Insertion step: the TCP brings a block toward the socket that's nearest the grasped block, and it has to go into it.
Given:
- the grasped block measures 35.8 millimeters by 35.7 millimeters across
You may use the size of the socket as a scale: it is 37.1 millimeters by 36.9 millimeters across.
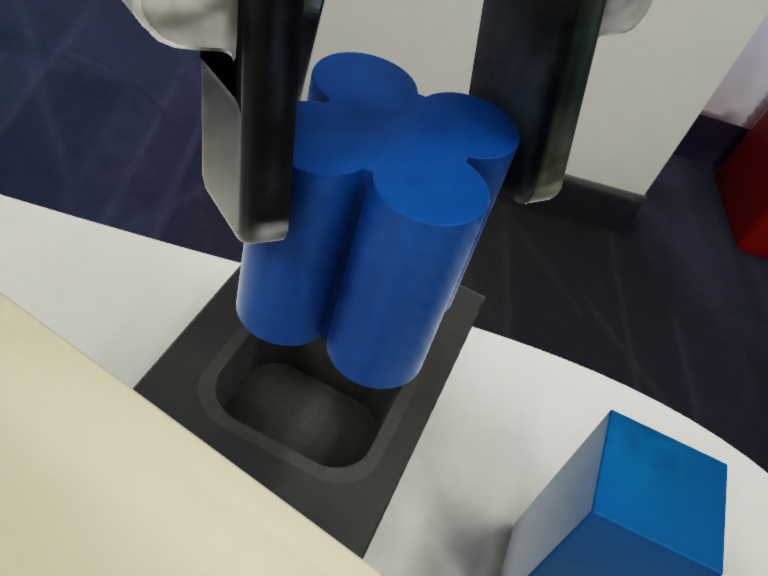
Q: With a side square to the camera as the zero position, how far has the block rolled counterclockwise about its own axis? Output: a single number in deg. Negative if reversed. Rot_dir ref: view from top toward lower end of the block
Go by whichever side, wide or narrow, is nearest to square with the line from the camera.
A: -12

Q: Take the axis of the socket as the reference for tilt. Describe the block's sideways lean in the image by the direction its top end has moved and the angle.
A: Left, 3°

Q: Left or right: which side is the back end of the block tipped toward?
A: Left

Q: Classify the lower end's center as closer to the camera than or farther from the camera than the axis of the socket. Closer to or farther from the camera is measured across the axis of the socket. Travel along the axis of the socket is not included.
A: closer

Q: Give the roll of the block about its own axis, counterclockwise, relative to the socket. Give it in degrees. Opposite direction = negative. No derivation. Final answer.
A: 1

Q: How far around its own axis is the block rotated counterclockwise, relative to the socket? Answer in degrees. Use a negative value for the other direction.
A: 1
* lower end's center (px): (349, 297)
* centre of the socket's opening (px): (313, 380)
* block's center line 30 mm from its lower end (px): (383, 174)
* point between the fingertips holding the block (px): (383, 206)
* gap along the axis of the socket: 3.7 cm
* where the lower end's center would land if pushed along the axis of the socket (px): (309, 406)
